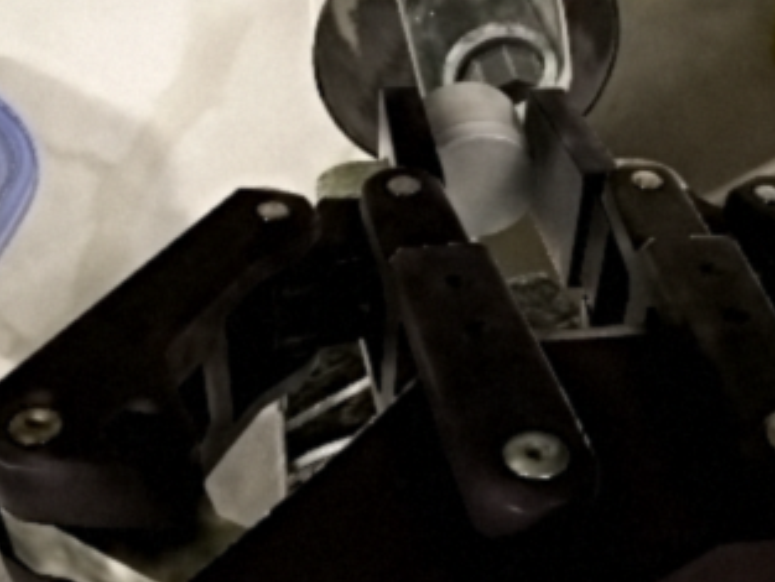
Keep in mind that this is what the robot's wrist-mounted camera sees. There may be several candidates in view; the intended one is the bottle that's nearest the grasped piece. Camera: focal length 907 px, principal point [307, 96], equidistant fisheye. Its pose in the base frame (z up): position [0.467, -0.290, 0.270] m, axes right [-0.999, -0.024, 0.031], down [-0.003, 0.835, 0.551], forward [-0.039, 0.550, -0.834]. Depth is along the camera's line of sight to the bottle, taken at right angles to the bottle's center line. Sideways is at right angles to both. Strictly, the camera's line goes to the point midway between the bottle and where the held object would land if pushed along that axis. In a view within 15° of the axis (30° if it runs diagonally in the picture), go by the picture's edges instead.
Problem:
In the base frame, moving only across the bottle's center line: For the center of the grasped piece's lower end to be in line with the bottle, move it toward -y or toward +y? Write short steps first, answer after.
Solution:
Move to the right ≈ 11.1 mm, along [-0.92, -0.39, 0.00]
Move away from the viewer ≈ 1.0 mm, along [-0.39, 0.92, 0.00]
y: 11.1 × -0.39 + 1.0 × 0.92 = -3.4 mm
Answer: -y
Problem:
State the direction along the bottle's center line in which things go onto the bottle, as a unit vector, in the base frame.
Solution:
[0.00, 0.00, -1.00]
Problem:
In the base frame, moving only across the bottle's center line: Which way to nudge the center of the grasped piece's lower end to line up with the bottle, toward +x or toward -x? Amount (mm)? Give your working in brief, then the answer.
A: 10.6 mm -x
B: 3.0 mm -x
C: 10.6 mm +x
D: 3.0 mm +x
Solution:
Move to the right ≈ 11.1 mm, along [-0.92, -0.39, 0.00]
Move away from the viewer ≈ 1.0 mm, along [-0.39, 0.92, 0.00]
x: 11.1 × -0.92 + 1.0 × -0.39 = -10.6 mm
Answer: A
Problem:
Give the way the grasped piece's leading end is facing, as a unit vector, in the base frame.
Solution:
[-0.02, 0.02, -1.00]
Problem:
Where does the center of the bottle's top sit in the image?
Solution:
[514, 111]
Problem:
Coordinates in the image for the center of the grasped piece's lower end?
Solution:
[461, 131]
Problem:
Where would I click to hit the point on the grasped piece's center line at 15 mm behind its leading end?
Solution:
[474, 177]
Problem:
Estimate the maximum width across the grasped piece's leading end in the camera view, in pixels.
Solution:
118 px
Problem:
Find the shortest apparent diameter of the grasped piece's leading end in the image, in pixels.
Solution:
95 px
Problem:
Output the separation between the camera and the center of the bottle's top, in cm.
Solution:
18.0 cm
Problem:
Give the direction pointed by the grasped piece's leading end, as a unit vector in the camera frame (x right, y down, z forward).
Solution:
[-0.01, -0.53, 0.85]
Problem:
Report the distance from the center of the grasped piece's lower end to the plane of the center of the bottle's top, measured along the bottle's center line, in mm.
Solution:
1.6 mm
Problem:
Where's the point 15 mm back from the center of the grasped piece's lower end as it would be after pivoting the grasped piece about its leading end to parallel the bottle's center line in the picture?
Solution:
[475, 179]
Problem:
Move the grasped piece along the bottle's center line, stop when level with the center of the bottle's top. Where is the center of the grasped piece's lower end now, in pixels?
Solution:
[460, 126]
